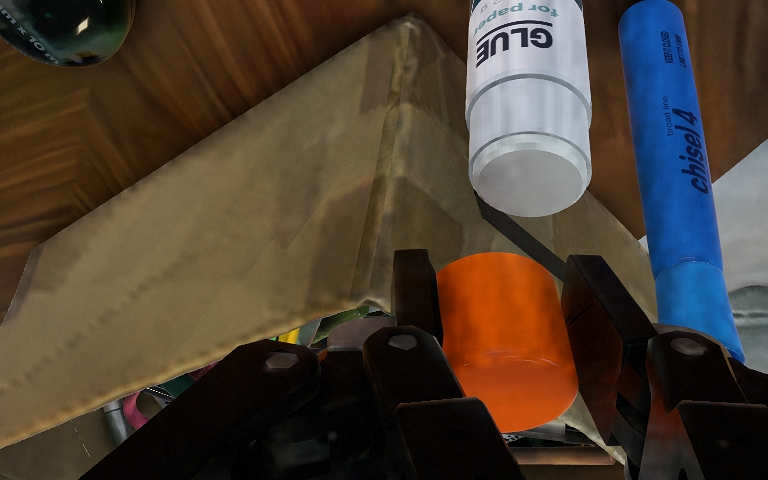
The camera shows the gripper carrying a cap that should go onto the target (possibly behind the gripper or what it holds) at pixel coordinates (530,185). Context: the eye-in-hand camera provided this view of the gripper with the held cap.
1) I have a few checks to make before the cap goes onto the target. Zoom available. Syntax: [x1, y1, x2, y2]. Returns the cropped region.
[270, 30, 720, 480]
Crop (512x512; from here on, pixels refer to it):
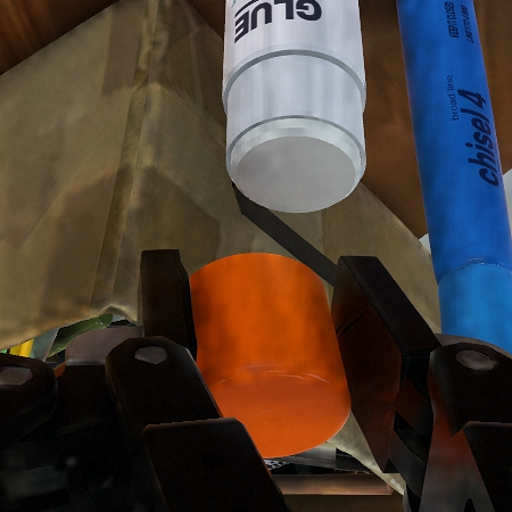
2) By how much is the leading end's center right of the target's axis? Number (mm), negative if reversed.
-8.0
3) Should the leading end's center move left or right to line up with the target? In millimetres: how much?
8.0 mm right
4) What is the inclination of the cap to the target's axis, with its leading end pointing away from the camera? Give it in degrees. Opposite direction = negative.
+7
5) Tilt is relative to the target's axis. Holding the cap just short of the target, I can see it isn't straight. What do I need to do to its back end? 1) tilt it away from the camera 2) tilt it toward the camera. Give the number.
1
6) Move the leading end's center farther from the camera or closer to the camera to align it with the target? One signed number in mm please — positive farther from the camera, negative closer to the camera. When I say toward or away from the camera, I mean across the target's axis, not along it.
-18.2
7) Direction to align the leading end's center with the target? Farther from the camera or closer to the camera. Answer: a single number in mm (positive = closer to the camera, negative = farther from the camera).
+18.2
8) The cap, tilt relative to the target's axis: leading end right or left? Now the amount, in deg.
7° left
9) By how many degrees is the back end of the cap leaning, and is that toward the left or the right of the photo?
7°, toward the right.
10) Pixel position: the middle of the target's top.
(296, 176)
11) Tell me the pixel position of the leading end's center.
(250, 302)
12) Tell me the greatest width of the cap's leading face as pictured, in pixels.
151
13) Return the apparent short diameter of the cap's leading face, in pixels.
96
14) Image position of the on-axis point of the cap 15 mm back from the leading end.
(259, 368)
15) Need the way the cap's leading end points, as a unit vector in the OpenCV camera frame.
[-0.01, -0.71, 0.71]
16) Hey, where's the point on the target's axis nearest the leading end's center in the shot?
(297, 243)
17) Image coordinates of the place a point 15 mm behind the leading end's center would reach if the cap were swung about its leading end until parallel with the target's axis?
(248, 374)
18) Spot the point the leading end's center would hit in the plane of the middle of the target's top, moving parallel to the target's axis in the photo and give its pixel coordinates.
(252, 239)
